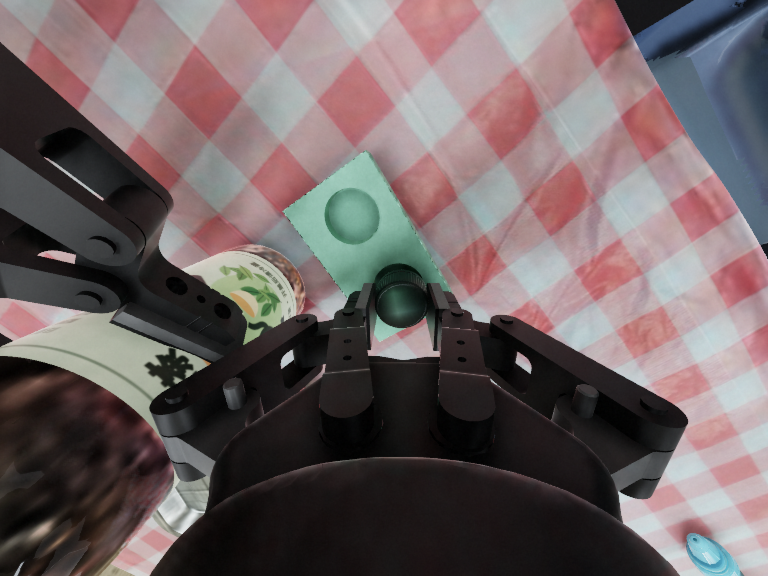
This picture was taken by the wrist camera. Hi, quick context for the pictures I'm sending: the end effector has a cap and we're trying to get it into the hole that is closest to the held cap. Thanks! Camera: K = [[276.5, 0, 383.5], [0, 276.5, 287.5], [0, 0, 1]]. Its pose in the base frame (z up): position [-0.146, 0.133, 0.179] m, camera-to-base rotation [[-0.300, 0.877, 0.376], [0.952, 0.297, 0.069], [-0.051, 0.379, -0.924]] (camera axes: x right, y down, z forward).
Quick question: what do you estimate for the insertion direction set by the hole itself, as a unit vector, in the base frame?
[0.00, 0.00, -1.00]
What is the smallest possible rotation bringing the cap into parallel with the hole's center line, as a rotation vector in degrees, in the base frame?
[1, -3, 0]
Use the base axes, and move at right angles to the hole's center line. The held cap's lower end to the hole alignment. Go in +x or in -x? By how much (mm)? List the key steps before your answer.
Move right ≈ -1.7 mm, along [-0.33, 0.95, 0.00]
Move away from the camera ≈ -1.9 mm, along [0.95, 0.33, 0.00]
x: -1.7 × -0.33 + -1.9 × 0.95 = -1.2 mm
So: -x, 1.2 mm
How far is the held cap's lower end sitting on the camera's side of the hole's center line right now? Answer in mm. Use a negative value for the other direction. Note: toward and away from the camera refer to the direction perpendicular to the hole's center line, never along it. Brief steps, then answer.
Leading end at (401, 292), hole at (398, 287)
Gap along the axis ≈ 3.0 mm
Pushed straight in, it lands at (401, 290)
Its miss has a component of 2.9 px away from the camera
Scale that way ≈ 1.53 px/mm
Offset = 2.9 / 1.53 = 1.9 mm
So: -1.9
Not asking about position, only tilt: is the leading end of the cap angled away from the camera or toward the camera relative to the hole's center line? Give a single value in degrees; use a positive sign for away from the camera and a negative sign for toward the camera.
-3
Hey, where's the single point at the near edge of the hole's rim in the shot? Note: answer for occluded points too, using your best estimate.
(398, 263)
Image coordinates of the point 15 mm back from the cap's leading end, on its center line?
(401, 304)
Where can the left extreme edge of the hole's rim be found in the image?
(373, 287)
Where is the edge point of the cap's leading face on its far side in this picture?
(401, 314)
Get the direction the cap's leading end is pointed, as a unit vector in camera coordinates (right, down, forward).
[0.05, -0.43, 0.90]
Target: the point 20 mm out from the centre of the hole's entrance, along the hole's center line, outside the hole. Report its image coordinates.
(398, 301)
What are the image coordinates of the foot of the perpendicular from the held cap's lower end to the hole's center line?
(398, 289)
